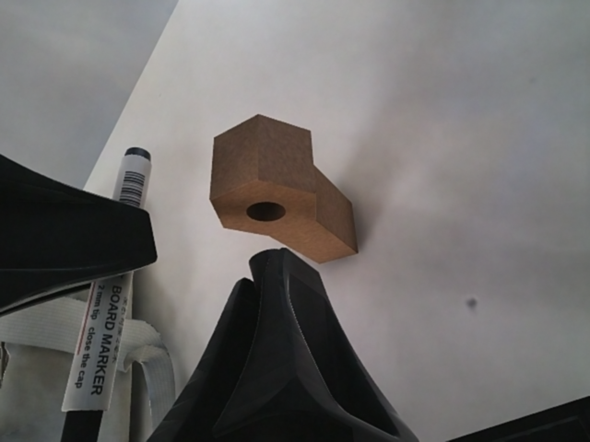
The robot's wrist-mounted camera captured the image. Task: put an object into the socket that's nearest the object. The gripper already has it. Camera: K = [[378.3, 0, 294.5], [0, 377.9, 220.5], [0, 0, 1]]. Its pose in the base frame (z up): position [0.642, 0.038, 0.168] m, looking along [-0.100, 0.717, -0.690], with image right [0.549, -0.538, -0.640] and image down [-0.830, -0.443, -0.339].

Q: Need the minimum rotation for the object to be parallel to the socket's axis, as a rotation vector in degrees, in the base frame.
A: [-6, 5, -13]
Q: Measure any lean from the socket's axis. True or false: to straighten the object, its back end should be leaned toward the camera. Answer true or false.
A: false
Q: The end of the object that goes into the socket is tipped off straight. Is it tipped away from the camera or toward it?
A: away
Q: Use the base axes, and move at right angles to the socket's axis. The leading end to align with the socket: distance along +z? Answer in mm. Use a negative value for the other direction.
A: -0.1
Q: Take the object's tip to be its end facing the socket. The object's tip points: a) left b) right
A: a
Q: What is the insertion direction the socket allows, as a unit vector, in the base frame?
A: [0.66, 0.75, 0.00]
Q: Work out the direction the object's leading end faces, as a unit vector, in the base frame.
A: [0.46, 0.88, 0.13]
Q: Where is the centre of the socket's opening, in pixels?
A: [266, 212]
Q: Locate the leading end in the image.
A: [266, 258]
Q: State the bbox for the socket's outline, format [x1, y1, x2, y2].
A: [246, 201, 285, 221]
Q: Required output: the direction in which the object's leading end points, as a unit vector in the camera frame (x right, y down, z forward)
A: [-0.30, -0.82, 0.49]
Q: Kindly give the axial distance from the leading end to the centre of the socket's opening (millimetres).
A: 20.9 mm
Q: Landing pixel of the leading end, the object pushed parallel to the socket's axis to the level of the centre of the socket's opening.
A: [265, 212]
